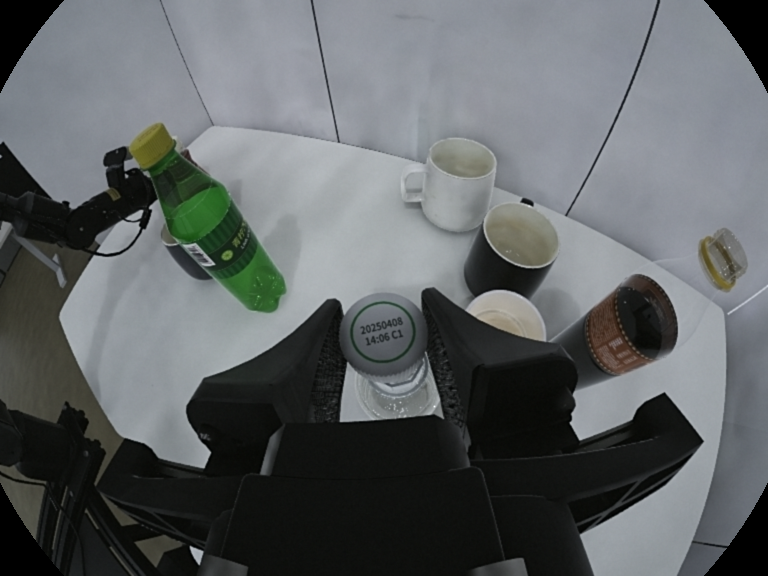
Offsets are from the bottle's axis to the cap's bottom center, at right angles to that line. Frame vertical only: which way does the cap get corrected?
Toward the bottom
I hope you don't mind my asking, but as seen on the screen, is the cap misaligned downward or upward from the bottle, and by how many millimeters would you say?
Upward, 1 mm
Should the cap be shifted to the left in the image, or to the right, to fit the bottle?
It should be shifted to the right.
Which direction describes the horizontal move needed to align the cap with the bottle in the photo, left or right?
Right
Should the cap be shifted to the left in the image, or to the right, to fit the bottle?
It should be shifted to the right.
